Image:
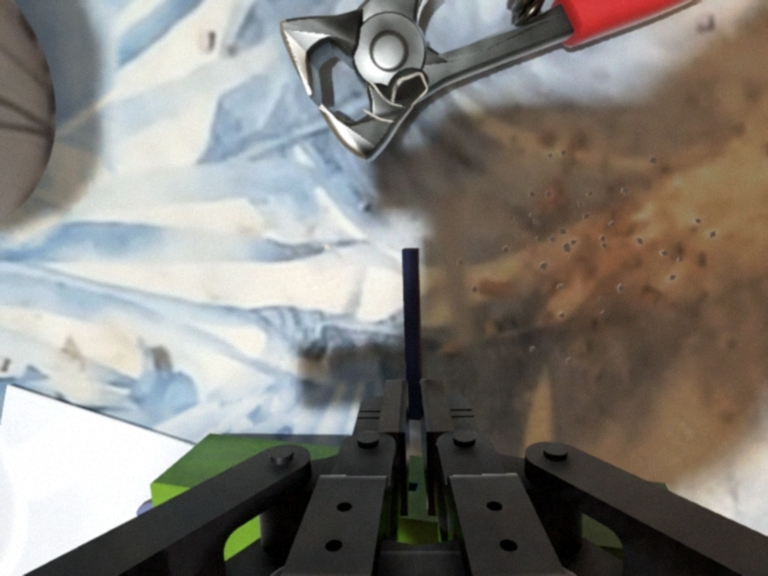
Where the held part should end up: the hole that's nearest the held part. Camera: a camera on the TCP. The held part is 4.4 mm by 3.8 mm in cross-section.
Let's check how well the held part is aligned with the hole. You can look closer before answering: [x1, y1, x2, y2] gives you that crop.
[300, 340, 520, 560]
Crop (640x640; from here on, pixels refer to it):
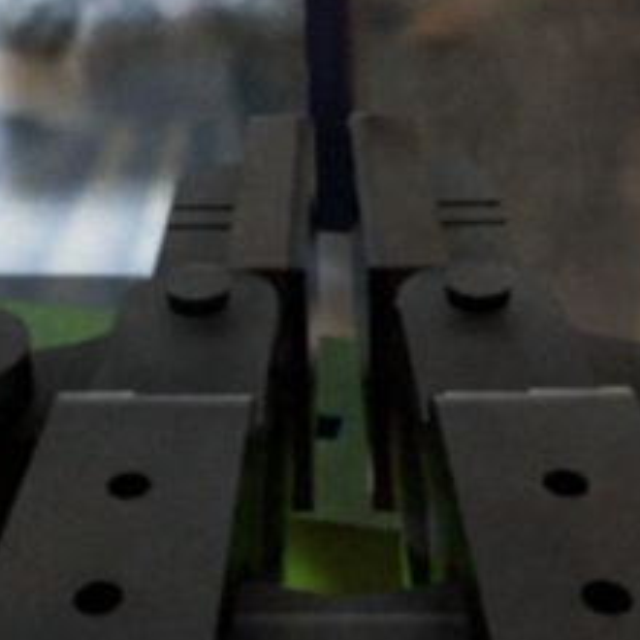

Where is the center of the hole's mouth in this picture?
(317, 426)

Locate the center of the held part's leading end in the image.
(333, 226)

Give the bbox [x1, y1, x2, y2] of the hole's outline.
[290, 411, 343, 441]

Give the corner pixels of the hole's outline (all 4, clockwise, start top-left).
(298, 411), (343, 417), (336, 441), (290, 435)

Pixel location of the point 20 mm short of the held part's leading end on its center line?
(328, 45)

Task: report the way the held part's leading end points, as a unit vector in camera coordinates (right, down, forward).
[0.04, 0.98, 0.20]

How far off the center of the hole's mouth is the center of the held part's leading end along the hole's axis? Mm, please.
25.3 mm

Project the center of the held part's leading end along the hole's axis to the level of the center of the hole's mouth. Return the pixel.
(336, 440)

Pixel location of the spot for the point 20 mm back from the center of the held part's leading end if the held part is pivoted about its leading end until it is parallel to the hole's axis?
(330, 45)

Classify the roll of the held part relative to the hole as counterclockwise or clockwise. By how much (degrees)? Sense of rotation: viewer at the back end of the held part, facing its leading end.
Unclear from this view: probably between 3° clockwise and 26° counterclockwise. I'd look again from closer, or from another side.

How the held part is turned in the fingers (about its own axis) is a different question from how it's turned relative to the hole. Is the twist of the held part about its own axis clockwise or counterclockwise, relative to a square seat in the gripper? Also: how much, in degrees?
Can't tell exactly from this view: probably between 26° clockwise and 3° counterclockwise. I'd look again from closer, or from another side.

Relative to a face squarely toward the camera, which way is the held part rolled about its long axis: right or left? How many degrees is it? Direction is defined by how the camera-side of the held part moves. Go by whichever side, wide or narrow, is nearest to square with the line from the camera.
Unclear from this view: probably between 18° left and 12° right. I'd look again from closer, or from another side.

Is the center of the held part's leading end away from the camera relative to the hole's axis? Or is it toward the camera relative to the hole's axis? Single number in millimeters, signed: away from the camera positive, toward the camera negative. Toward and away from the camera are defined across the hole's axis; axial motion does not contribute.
-2.6
